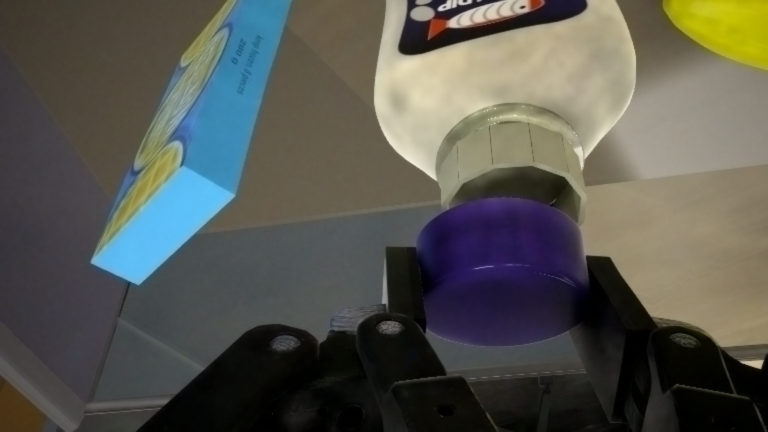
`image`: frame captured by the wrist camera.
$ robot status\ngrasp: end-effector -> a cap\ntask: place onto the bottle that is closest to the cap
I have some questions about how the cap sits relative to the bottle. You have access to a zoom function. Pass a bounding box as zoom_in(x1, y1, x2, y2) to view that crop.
zoom_in(310, 70, 670, 430)
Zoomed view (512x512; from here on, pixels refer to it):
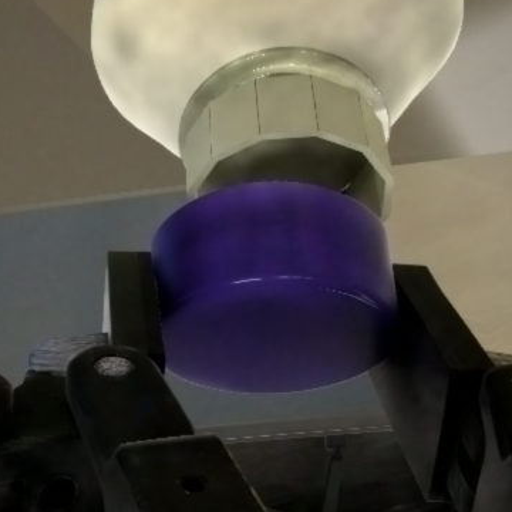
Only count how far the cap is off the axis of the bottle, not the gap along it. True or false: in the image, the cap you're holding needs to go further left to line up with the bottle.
False
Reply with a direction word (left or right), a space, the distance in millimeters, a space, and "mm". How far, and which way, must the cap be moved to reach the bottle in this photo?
right 5.0 mm
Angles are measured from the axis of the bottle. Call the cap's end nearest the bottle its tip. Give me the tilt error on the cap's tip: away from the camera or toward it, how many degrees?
Toward the camera, 8°
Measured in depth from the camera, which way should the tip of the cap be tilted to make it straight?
Away from the camera
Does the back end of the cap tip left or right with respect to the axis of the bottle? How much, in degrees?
Left, 1°
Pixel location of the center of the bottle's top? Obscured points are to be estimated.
(289,205)
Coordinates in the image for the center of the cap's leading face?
(264,250)
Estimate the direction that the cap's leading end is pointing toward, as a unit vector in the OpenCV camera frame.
[0.02, -0.83, 0.56]
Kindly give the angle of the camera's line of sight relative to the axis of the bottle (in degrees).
48°
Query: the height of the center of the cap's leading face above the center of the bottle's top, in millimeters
10.3 mm
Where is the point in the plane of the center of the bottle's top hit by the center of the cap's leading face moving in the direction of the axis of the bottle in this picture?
(260,206)
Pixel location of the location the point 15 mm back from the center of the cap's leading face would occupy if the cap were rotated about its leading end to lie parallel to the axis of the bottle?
(270,323)
